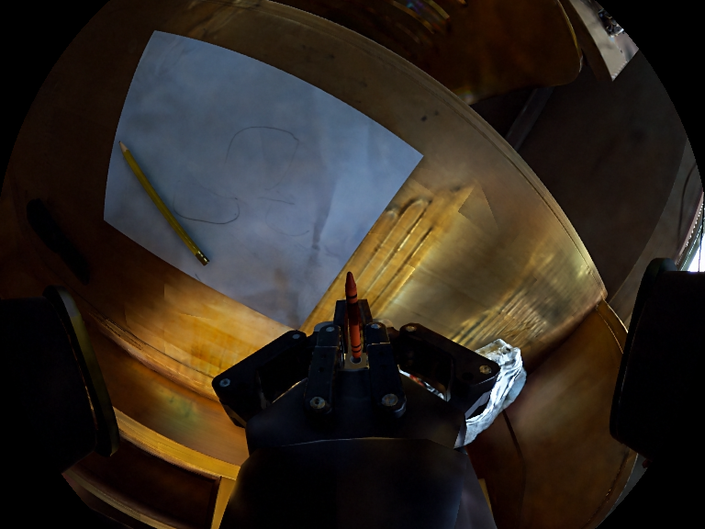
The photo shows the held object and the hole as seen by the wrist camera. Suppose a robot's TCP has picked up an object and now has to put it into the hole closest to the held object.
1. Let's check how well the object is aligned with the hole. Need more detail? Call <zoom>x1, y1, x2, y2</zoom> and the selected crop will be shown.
<zoom>300, 300, 400, 400</zoom>
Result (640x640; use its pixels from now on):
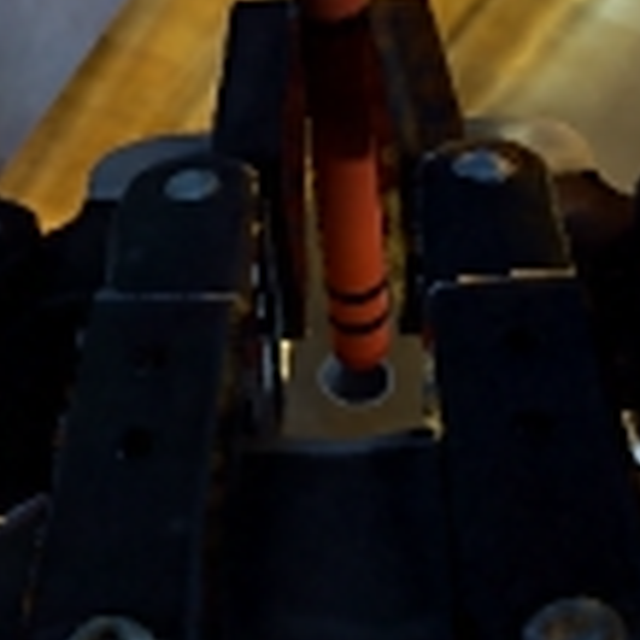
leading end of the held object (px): [360, 348]
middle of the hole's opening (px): [356, 378]
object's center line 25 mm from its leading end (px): [350, 228]
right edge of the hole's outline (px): [389, 383]
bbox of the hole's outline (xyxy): [323, 353, 389, 404]
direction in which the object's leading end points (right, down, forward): [0.06, 0.85, 0.52]
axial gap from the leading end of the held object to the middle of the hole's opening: 9 mm
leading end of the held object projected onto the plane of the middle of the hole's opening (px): [354, 388]
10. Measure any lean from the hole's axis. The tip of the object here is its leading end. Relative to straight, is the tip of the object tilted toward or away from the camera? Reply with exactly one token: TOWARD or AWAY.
AWAY
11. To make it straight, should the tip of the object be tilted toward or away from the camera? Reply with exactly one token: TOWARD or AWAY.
TOWARD
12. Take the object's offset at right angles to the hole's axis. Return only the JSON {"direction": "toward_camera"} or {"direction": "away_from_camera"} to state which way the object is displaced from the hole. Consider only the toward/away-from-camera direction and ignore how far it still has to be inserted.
{"direction": "toward_camera"}
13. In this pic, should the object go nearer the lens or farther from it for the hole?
Farther
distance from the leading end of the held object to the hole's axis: 2 mm
